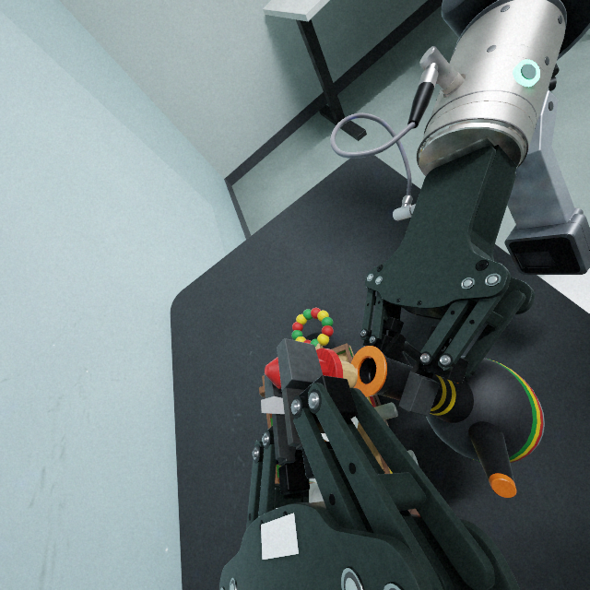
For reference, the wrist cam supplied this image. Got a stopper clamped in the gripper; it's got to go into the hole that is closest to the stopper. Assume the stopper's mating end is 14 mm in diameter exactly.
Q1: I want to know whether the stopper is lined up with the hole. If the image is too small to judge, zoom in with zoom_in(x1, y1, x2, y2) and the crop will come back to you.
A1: zoom_in(220, 290, 420, 490)
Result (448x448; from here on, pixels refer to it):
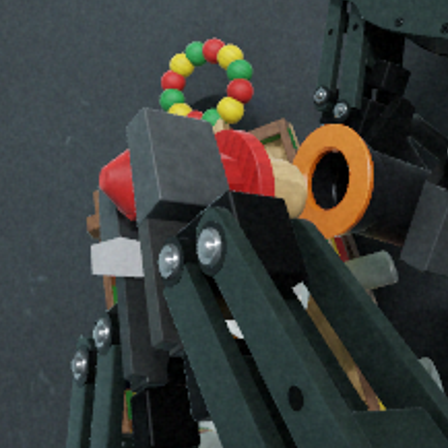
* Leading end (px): (287, 192)
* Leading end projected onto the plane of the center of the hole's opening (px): (337, 207)

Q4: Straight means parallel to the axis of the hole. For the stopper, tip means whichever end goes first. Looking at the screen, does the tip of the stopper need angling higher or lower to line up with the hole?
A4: Lower

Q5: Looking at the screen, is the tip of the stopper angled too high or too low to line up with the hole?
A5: Too high
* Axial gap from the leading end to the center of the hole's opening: 15.0 mm

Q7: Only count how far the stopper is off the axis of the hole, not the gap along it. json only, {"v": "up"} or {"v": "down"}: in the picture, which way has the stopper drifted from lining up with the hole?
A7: {"v": "down"}

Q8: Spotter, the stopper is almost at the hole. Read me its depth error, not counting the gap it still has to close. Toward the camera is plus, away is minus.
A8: +6.1 mm
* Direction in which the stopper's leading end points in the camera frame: [0.85, 0.21, 0.48]
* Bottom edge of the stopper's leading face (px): (283, 223)
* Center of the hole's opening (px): (325, 178)

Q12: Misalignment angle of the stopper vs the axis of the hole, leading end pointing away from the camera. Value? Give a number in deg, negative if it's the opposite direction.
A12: 5
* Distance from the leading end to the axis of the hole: 8.3 mm
